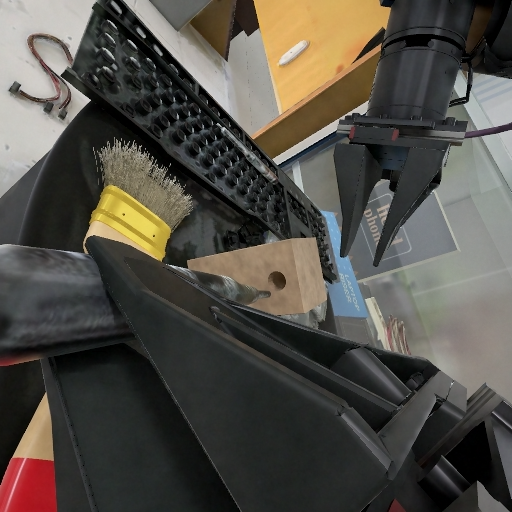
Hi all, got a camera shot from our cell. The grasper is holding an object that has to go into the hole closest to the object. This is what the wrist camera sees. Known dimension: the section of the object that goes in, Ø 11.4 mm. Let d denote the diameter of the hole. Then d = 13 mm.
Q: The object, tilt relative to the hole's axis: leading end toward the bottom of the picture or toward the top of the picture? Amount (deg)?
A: Down, 7°
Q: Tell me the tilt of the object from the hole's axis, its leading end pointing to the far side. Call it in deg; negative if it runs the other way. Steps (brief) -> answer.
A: If it were straight, the object would be seen about 29° from end-on
It's seen about 22° from end-on
Its tail end leans 29 - 22 = 7° to the near side, so its leading end points to the far side
Answer: +7
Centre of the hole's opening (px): (276, 281)
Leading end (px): (267, 294)
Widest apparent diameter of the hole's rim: 20 px
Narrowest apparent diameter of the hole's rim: 18 px
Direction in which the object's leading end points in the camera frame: [0.41, 0.09, 0.91]
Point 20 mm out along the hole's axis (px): (262, 285)
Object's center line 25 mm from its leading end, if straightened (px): (246, 302)
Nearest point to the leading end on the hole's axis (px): (266, 284)
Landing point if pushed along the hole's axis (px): (277, 290)
